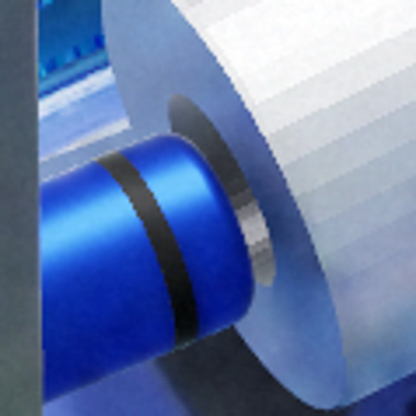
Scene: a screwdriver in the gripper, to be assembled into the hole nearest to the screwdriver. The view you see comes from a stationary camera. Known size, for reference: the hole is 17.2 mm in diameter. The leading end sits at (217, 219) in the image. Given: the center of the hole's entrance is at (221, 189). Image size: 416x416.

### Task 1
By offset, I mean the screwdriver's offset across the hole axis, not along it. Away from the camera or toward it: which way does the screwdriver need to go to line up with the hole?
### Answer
away

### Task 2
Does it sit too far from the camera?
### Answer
No.

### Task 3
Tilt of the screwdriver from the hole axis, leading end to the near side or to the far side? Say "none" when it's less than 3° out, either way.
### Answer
none

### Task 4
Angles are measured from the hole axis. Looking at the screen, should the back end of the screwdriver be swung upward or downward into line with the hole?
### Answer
downward

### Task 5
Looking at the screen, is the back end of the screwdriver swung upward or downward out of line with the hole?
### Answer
upward

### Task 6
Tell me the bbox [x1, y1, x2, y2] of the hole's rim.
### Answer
[168, 93, 275, 285]

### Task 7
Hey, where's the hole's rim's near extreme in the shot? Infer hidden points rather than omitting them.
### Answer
(245, 177)

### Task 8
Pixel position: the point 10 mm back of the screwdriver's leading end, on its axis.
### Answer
(104, 266)

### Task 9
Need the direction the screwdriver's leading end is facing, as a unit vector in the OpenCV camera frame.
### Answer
[0.91, -0.37, 0.19]

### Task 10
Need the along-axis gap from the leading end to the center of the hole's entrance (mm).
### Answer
3.2

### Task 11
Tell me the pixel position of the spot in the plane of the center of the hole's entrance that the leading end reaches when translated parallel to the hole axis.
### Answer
(253, 201)

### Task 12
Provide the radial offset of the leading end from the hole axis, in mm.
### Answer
7.6

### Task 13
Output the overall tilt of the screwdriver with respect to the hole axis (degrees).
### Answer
4
